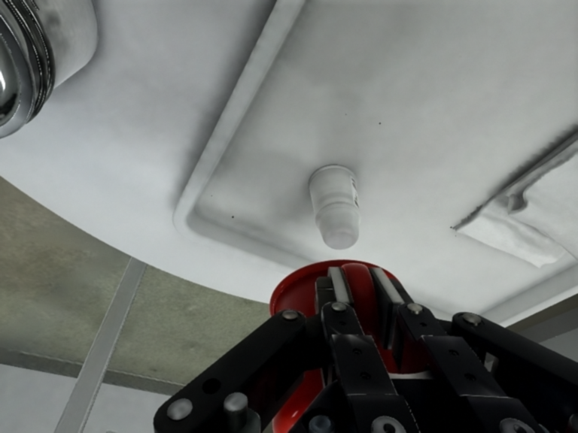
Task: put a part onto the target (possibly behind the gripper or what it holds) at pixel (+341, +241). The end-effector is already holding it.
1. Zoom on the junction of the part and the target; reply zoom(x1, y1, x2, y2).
zoom(260, 190, 440, 370)
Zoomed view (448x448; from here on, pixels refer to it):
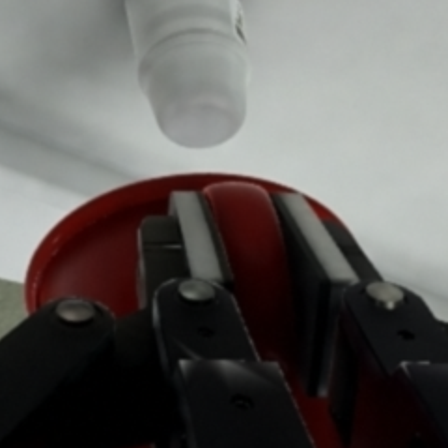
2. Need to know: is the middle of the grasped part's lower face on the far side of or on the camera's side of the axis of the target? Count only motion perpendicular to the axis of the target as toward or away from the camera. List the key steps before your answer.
Leading end at [191, 286], target at [202, 126]
Gap along the axis ≈ 51.5 mm
Pushed straight on, it lands at [174, 144]
Its miss has a component of 13.7 px away from the camera
Scale that way ≈ 2.07 px/mm
Offset = 13.7 / 2.07 = 6.6 mm
Answer: far side
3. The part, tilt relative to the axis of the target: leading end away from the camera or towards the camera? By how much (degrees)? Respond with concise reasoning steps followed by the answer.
Leading end at [191, 286]
10 mm back along its center line: [195, 317]
If it were straight, that would be at [194, 320]
The difference has a component of 2.2 px towards the camera
At about 1.9 px/mm, that's 2.2 / 1.9 = 1.2 mm
Its back end leans asin(1.2 / 10) = 7° that way, so its leading end points away from the camera
Answer: 7 deg away
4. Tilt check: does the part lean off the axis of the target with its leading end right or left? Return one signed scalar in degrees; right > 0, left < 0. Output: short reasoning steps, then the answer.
Leading end at [191, 286]
10 mm back along its center line: [195, 317]
If it were straight, that would be at [194, 320]
The difference has a component of 0.6 px right
At about 3.78 px/mm, that's 0.6 / 3.78 = 0.2 mm
Its back end leans asin(0.2 / 10) = 1° that way, so its leading end points left
Answer: -1
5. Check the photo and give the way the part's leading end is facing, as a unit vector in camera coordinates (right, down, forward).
[0.01, -0.60, 0.80]
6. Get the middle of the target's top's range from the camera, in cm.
25.9 cm
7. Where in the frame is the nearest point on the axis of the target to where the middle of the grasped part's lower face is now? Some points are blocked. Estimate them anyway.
[224, 270]
